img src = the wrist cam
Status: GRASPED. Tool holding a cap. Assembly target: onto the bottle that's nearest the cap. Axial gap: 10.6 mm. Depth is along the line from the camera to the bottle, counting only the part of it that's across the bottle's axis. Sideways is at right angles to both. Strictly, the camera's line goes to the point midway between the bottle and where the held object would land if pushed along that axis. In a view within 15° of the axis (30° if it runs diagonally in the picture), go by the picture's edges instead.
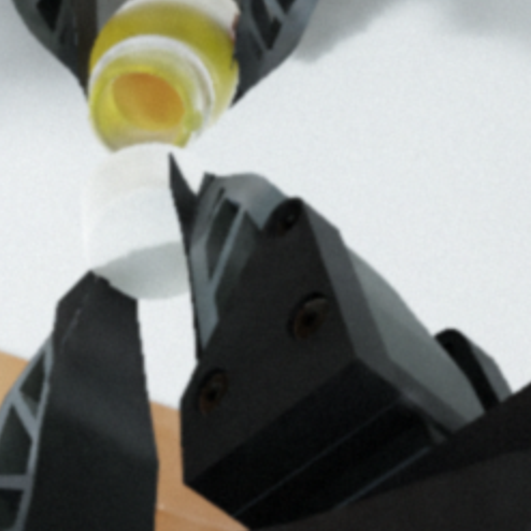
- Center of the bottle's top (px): [143, 117]
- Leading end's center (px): [149, 200]
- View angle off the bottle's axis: 22 degrees
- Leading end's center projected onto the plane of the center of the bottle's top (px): [156, 180]
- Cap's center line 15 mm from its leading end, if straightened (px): [138, 231]
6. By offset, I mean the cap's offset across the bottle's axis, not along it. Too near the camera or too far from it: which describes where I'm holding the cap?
Too far from it.
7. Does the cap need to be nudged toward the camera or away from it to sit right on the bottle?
Toward it
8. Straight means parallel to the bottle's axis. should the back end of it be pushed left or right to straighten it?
left
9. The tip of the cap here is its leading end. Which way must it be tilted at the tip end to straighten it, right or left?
right
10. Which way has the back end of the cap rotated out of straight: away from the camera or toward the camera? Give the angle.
Away from the camera, 5°
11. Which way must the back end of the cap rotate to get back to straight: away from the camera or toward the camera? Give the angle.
Toward the camera, 5°
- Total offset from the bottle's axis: 16.4 mm
